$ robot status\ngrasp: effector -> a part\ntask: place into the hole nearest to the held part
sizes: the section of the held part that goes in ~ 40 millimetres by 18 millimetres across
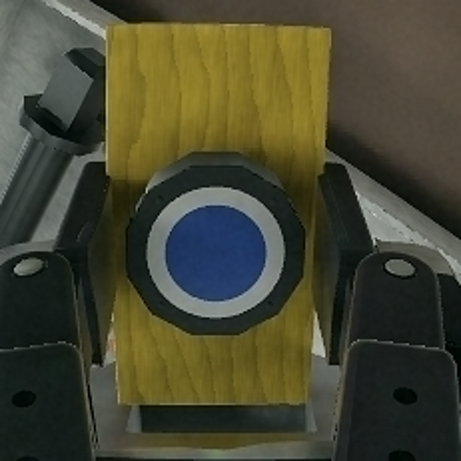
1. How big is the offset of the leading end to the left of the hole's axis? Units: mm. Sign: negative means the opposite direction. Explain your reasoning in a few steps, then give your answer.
Leading end at (213, 384), hole at (221, 410)
Gap along the axis ≈ 6.0 mm
Pushed straight in, it lands at (213, 408)
Its miss has a component of 7.8 px to the left
Scale that way ≈ 4.46 px/mm
Offset = 7.8 / 4.46 = 1.7 mm
=> 1.7

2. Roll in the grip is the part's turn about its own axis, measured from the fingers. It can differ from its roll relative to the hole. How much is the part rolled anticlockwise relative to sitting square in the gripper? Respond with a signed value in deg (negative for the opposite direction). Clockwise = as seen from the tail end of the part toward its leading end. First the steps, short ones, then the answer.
Across its leading end, its midline runs from (122, 384) to (302, 383)
Square in the fingers, that would run from (123, 383) to (303, 384)
So it's rolled about 1° anticlockwise
=> 1

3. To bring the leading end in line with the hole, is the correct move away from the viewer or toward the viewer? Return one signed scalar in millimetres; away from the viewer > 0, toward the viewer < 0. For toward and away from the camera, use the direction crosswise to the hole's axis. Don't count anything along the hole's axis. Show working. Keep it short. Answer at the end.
Leading end at (213, 384), hole at (221, 410)
Gap along the axis ≈ 6.0 mm
Pushed straight in, it lands at (213, 408)
Its miss has a component of 2.8 px away from the viewer
Scale that way ≈ 2.26 px/mm
Offset = 2.8 / 2.26 = 1.2 mm
=> -1.2

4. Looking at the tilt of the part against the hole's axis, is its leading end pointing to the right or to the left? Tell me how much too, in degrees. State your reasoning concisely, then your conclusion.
Leading end at (213, 384)
50 mm back along its center line: (215, 158)
If it were straight, that would be at (209, 157)
The difference has a component of 5.7 px to the right
At about 5.1 px/mm, that's 5.7 / 5.1 = 1.1 mm
Its tail end leans asin(1.1 / 50) = 1° that way, so its leading end points to the left
=> 1 degree left
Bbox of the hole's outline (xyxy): [125, 389, 317, 432]
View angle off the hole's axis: 59 degrees
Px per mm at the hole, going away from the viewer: 2.3
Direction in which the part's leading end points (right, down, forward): [-0.03, 0.95, 0.32]
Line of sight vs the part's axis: 60 degrees
